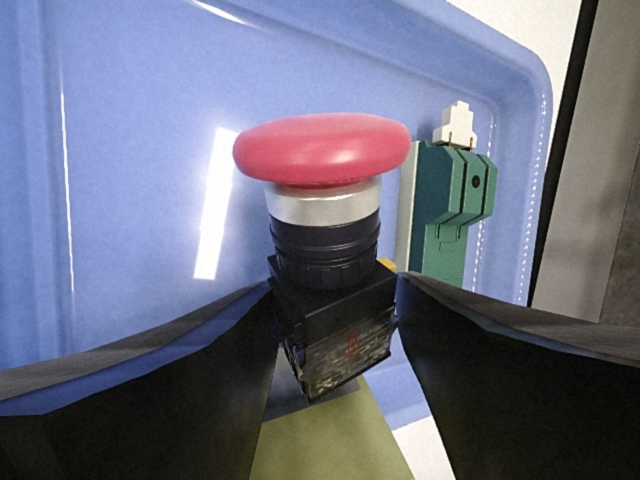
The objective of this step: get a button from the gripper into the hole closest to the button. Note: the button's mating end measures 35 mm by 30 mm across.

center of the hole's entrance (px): (298, 359)
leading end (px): (331, 345)
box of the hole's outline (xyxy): [251, 323, 349, 410]
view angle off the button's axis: 36°
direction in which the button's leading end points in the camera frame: [0.06, 0.86, 0.51]
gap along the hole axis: 22.4 mm
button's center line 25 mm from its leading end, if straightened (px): (349, 300)
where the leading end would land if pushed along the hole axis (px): (319, 376)
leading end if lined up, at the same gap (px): (308, 327)
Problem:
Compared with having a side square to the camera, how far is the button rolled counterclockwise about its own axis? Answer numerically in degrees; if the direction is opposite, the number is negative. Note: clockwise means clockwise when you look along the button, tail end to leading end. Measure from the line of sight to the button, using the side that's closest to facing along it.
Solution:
28
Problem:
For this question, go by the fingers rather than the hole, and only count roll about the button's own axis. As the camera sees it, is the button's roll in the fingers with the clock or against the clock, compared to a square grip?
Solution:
against the clock
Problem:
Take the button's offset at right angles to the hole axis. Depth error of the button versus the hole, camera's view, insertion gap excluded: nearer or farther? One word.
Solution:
nearer
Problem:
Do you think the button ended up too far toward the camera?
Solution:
Yes
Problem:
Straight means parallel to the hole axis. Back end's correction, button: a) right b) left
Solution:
a
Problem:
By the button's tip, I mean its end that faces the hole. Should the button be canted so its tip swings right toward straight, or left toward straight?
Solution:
Left
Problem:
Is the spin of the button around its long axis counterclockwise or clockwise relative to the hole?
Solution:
counterclockwise
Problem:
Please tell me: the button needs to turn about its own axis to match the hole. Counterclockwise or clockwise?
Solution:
clockwise
